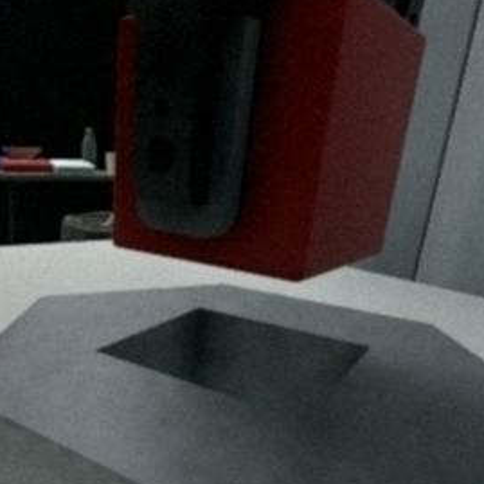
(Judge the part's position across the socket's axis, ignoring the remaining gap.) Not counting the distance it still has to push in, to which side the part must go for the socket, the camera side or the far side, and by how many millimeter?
To the camera side, 6.3 mm.
